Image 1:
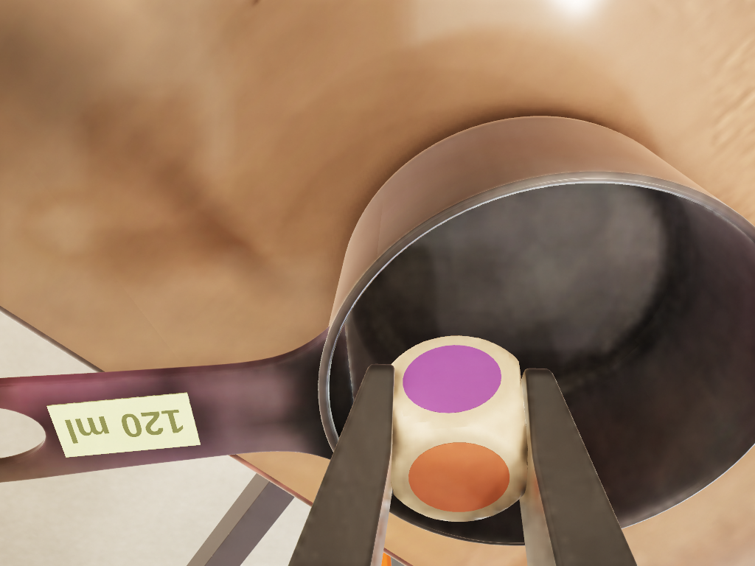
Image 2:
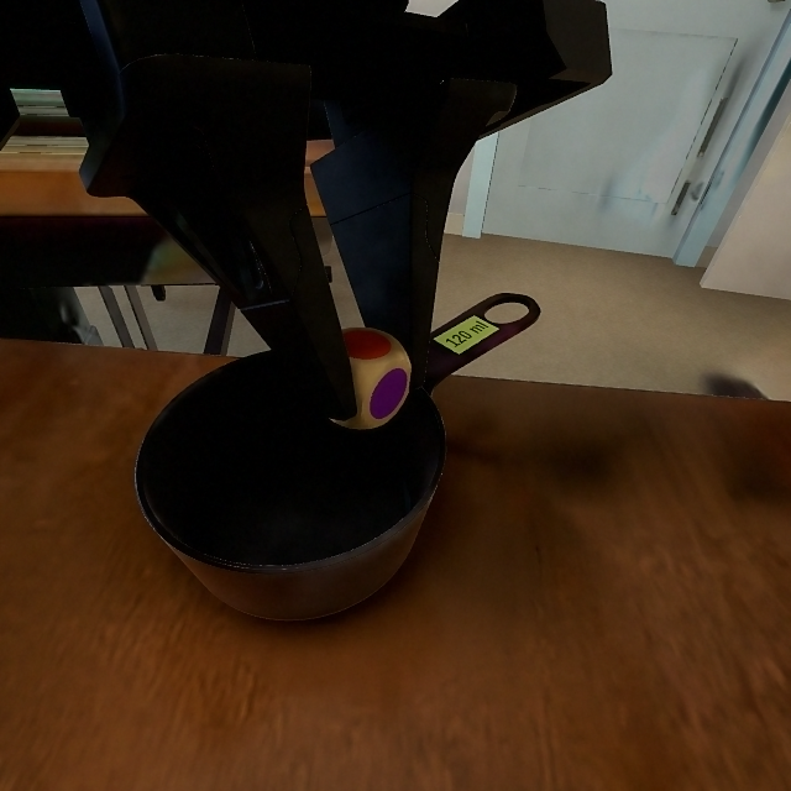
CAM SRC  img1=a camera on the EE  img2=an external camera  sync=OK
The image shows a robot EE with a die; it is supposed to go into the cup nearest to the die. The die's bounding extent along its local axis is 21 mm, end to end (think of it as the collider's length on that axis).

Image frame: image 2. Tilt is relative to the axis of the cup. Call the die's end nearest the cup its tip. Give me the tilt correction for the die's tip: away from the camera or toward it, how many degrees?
Away from the camera, 6°
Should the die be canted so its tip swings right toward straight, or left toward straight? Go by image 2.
Right
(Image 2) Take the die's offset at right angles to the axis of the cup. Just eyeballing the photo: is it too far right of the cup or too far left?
It's too far right.
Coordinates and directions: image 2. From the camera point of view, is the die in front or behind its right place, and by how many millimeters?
Behind, 7.1 mm
